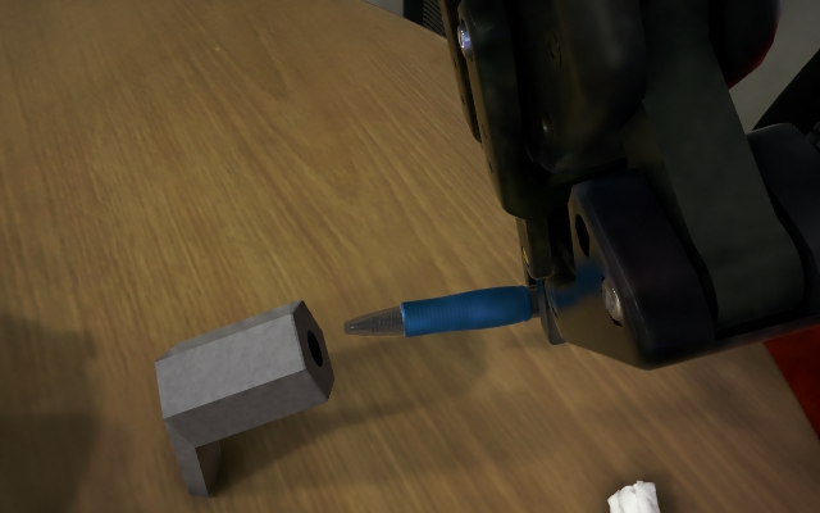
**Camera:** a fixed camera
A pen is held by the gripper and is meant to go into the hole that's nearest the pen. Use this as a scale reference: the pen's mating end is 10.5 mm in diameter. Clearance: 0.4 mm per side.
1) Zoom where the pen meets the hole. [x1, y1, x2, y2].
[240, 180, 490, 430]
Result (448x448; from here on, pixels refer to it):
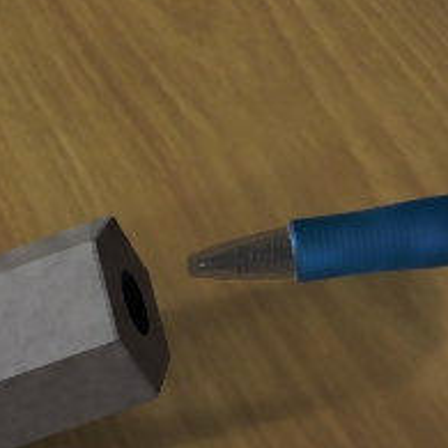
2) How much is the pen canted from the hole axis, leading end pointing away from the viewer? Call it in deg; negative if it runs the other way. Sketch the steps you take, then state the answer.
If it were straight, the pen would be seen about 78° from end-on
It's seen about 88° from end-on
Its back end leans 88 - 78 = 10° away from the viewer, so its leading end points toward the viewer
Answer: -10
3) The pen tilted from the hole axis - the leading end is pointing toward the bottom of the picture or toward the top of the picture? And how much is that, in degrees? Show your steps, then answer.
Leading end at (187, 266)
30 mm back along its center line: (373, 241)
If it were straight, that would be at (366, 203)
The difference has a component of 38.9 px toward the bottom of the picture
At about 6.33 px/mm, that's 38.9 / 6.33 = 6.1 mm
Its back end leans asin(6.1 / 30) = 12° that way, so its leading end points toward the top of the picture
Answer: Up, 12 deg
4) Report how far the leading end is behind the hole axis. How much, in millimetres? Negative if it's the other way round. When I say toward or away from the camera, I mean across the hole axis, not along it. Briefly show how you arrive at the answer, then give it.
Leading end at (187, 266), hole at (135, 302)
Gap along the axis ≈ 10.8 mm
Pushed straight in, it lands at (123, 288)
Its miss has a component of 6.9 px toward the viewer
Scale that way ≈ 1.66 px/mm
Offset = 6.9 / 1.66 = 4.2 mm
Answer: -4.2
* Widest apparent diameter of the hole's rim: 70 px
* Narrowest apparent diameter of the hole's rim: 18 px
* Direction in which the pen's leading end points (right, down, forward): [-0.99, 0.12, -0.10]
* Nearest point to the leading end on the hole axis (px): (197, 280)
